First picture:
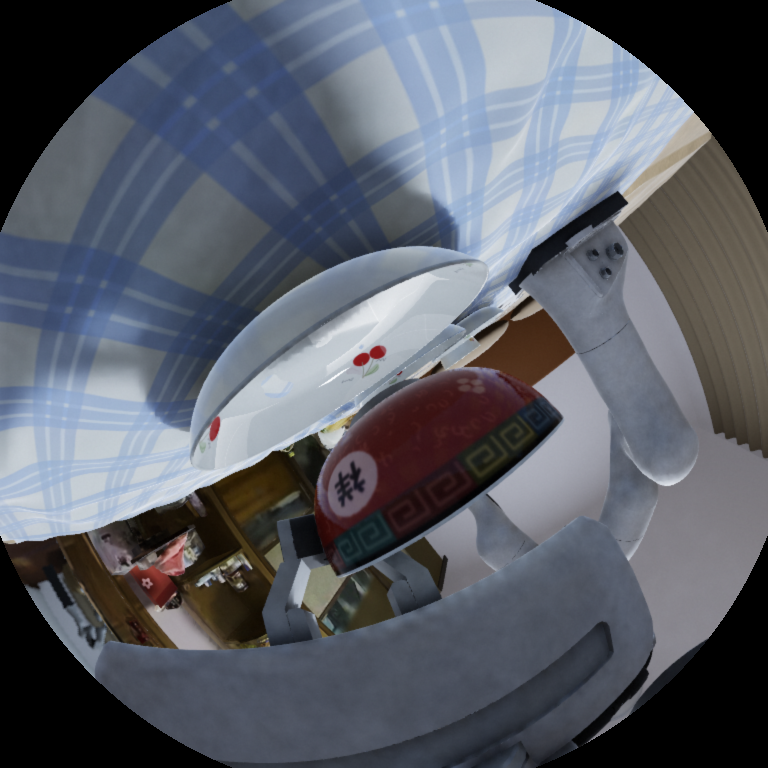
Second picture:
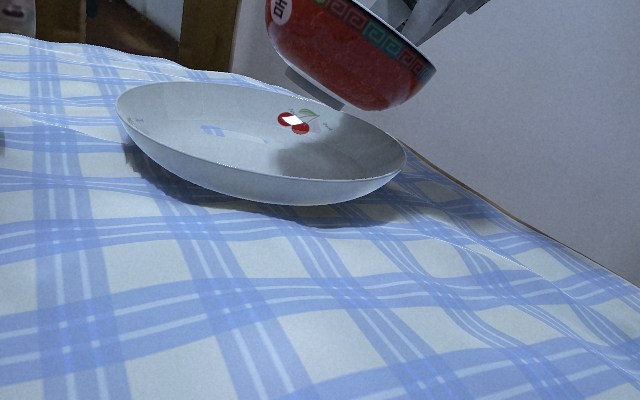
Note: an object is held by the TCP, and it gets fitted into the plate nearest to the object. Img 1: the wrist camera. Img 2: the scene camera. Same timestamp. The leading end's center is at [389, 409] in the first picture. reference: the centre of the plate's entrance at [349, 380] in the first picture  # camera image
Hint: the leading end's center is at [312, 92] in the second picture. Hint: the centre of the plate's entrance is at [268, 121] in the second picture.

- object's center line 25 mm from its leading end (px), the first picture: [418, 451]
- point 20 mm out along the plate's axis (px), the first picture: [369, 409]
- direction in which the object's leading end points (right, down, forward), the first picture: [-0.52, -0.73, 0.45]
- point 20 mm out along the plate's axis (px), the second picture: [274, 92]
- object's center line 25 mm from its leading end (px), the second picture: [334, 58]
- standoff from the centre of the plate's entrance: 26.0 mm
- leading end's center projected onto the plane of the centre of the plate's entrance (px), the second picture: [304, 130]
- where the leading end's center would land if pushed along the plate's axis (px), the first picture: [358, 365]
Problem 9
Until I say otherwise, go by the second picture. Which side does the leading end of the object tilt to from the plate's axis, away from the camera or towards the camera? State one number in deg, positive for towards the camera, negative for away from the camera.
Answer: 5
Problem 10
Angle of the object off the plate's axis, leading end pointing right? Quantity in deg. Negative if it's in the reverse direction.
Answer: -22
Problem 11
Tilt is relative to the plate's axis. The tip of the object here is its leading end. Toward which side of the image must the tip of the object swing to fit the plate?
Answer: Right
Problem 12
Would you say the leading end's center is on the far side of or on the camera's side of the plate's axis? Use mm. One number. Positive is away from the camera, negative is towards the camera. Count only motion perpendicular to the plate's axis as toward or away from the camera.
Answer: -4.1
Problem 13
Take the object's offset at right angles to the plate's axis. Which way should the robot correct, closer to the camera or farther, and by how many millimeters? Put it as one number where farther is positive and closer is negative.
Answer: +4.1 mm
